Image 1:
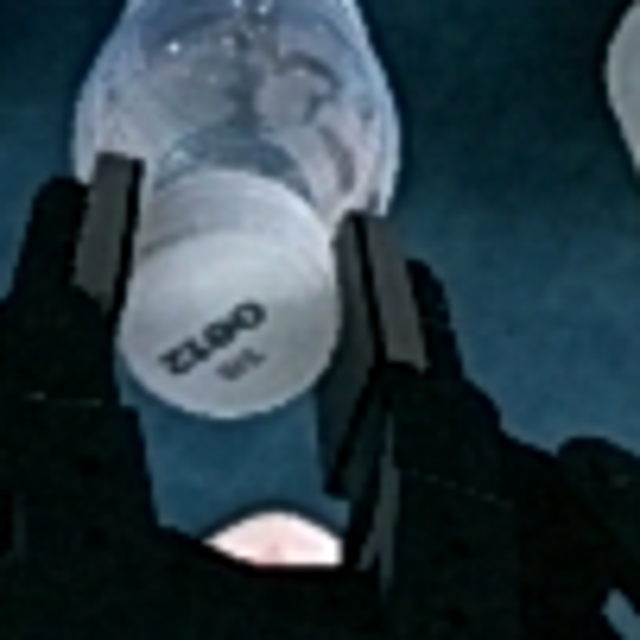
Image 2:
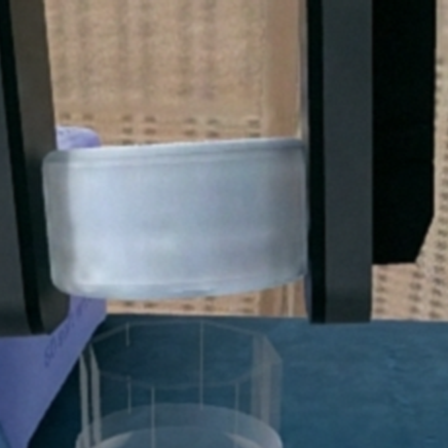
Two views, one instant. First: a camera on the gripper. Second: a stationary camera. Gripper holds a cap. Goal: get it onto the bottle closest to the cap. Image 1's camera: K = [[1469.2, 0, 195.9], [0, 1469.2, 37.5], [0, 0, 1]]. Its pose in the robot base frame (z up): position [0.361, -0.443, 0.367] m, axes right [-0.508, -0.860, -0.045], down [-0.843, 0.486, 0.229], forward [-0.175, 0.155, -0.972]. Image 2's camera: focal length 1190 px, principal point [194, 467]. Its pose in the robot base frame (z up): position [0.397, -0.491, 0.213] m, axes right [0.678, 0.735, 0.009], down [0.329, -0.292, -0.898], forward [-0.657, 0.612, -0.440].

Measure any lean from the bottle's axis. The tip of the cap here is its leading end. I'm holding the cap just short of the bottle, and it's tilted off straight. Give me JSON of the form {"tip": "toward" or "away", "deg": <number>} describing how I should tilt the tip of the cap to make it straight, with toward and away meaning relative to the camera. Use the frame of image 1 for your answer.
{"tip": "away", "deg": 11}

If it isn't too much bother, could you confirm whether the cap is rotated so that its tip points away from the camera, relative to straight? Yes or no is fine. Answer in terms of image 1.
No

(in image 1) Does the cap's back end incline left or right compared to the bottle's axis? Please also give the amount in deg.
right, 2°

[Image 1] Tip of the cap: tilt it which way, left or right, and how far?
2° to the right
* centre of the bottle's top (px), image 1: [229, 238]
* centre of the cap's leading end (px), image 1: [225, 261]
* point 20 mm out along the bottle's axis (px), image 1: [225, 292]
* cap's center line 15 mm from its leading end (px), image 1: [224, 323]
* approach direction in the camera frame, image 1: [0.05, -0.23, 0.97]
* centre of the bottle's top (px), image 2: [178, 351]
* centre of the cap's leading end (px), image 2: [181, 283]
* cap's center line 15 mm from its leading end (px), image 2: [174, 152]
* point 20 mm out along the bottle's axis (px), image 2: [179, 187]
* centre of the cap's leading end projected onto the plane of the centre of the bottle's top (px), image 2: [181, 351]
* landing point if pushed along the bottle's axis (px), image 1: [226, 239]
